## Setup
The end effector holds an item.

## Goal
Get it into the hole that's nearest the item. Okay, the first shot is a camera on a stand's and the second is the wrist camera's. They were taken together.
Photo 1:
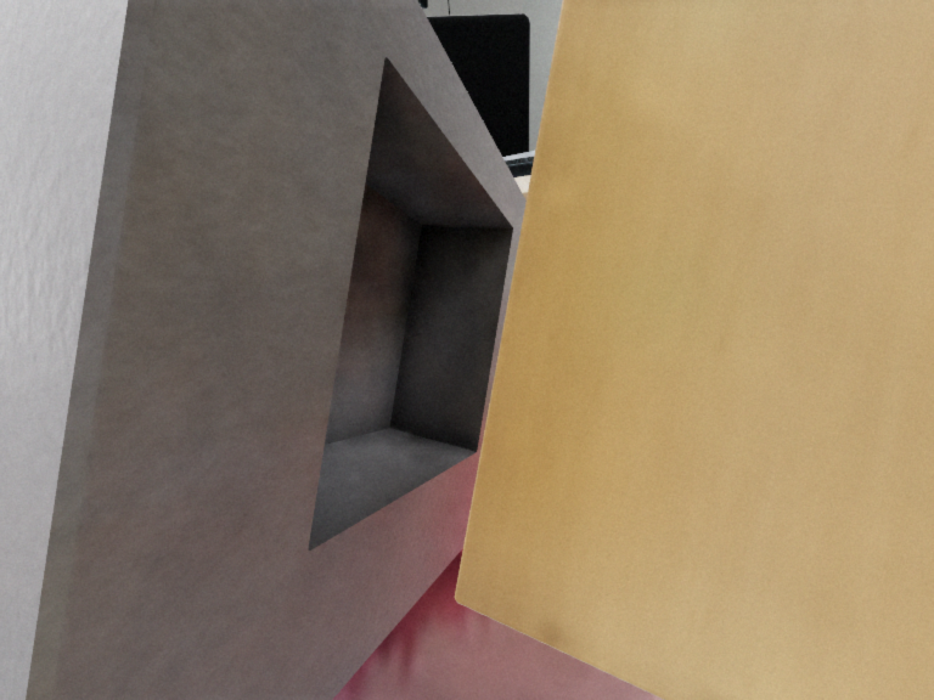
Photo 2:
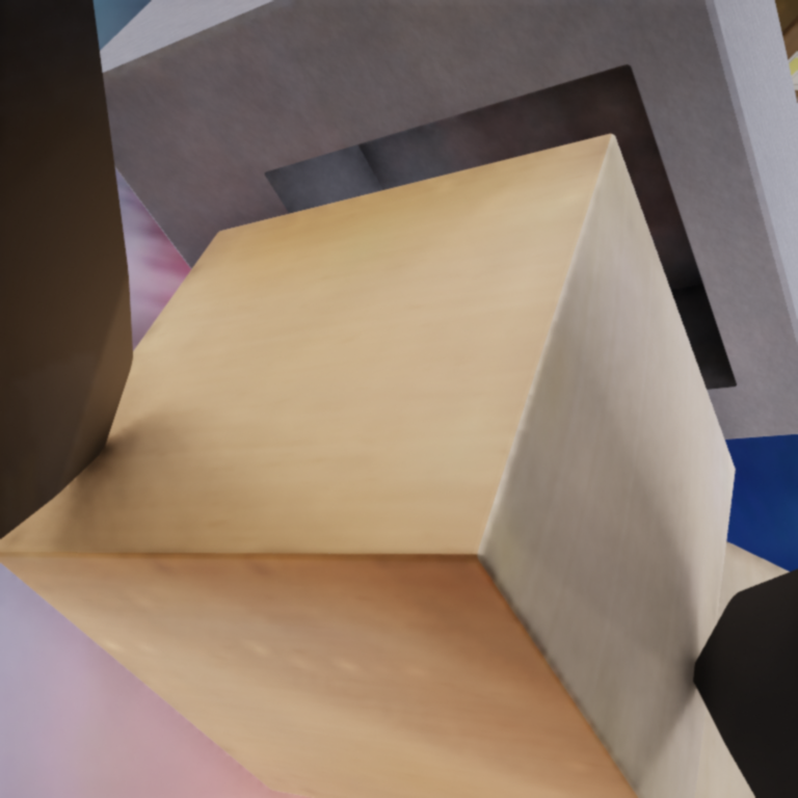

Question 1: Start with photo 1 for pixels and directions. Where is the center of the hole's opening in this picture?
[448, 329]
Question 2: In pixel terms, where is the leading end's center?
[555, 326]
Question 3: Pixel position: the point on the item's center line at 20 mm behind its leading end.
[693, 346]
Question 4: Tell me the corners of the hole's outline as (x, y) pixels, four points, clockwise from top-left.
[385, 54], [513, 228], [477, 452], [307, 552]
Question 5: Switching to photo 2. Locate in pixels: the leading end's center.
[478, 350]
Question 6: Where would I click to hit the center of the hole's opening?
[502, 280]
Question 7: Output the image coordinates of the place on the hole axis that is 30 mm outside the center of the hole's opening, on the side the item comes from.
[453, 415]
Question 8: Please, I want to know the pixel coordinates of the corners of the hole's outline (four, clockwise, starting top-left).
[263, 172], [629, 63], [737, 386], [420, 419]
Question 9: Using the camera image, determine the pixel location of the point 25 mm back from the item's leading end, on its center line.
[427, 484]
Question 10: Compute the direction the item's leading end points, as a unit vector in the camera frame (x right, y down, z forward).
[0.32, -0.72, 0.61]
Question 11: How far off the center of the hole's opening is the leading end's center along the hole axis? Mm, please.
20.8 mm
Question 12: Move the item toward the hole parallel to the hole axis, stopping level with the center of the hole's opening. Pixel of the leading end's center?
[511, 260]
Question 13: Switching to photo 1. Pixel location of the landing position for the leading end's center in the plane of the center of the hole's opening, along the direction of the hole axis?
[443, 311]
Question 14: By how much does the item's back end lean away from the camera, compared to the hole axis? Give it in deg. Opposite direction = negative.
-0.1
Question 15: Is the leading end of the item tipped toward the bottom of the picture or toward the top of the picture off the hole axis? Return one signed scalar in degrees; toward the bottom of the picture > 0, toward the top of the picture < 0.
-1.1
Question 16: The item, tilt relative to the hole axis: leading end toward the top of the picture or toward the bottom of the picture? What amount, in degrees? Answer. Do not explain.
1.1° up
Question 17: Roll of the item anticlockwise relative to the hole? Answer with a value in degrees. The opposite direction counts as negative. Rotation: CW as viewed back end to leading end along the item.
-0.1
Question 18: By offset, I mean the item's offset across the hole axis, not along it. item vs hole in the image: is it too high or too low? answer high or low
high
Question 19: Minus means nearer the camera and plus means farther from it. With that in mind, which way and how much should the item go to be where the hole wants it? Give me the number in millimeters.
+3.4 mm
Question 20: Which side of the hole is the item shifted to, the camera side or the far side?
The camera side, 3.4 mm.
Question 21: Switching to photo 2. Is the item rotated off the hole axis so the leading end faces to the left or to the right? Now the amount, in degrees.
0.9° right
